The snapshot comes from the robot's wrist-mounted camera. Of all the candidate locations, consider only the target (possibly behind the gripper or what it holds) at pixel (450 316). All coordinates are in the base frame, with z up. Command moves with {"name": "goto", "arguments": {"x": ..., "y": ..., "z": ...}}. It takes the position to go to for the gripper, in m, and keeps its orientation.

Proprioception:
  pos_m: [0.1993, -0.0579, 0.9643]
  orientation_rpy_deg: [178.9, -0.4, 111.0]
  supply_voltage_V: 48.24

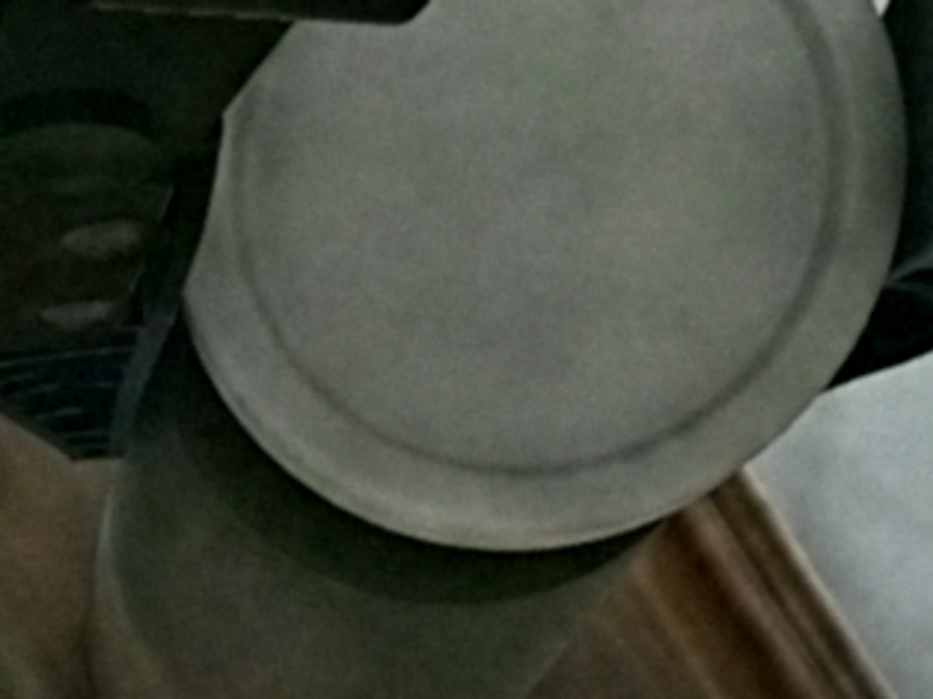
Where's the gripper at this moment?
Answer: [0.1993, -0.0579, 0.9643]
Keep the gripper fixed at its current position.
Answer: {"name": "goto", "arguments": {"x": 0.1993, "y": -0.0579, "z": 0.9643}}
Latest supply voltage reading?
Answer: 48.24 V
